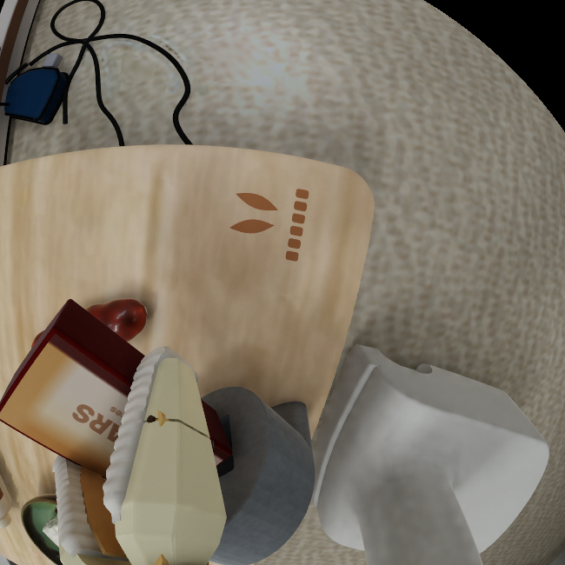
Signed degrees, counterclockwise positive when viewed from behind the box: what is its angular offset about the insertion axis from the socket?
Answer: +12.4
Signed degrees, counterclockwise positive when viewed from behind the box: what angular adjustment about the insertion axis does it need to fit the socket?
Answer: -12.4
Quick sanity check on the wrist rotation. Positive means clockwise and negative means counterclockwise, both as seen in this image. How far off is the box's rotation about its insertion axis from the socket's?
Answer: -12.4°
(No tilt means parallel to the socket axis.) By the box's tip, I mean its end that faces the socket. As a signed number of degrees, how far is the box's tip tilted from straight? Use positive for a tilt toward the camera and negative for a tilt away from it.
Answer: -4.0°
